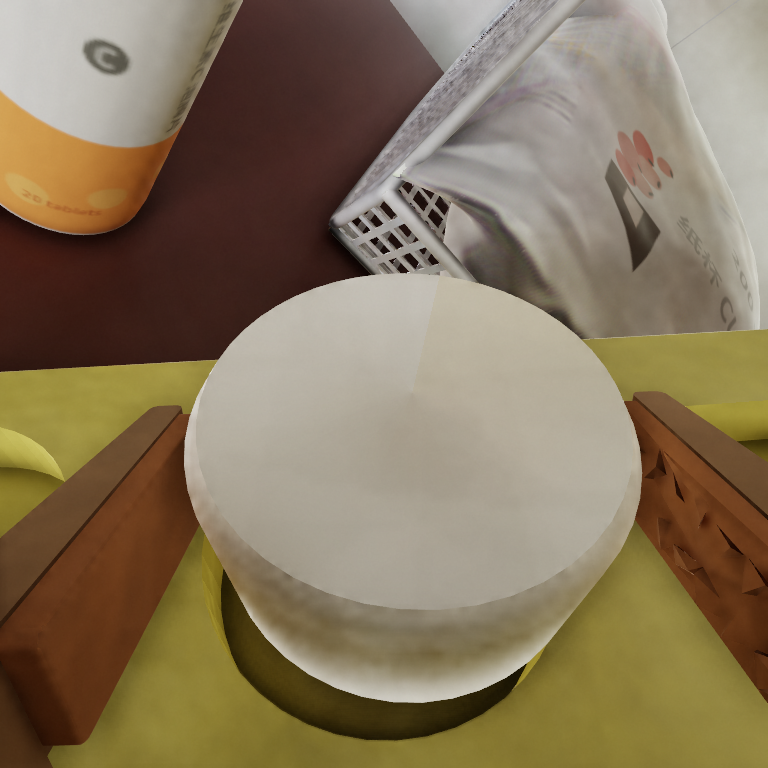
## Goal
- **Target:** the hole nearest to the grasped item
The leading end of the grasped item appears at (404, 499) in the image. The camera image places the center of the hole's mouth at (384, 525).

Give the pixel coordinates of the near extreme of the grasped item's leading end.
(389, 701)

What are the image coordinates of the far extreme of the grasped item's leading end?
(413, 375)

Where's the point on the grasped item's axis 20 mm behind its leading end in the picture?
(411, 411)

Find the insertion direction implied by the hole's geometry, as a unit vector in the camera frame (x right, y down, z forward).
[-0.03, 0.69, 0.72]

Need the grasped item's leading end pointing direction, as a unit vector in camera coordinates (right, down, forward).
[-0.01, 0.69, 0.72]

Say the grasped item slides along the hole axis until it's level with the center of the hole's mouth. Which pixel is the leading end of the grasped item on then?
(401, 527)

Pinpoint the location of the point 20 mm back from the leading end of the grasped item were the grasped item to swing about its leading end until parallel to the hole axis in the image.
(414, 410)

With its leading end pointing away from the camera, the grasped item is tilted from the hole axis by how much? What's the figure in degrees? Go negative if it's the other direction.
0.5

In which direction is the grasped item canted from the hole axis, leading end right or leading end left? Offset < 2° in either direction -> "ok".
ok

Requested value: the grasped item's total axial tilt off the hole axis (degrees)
1.1°
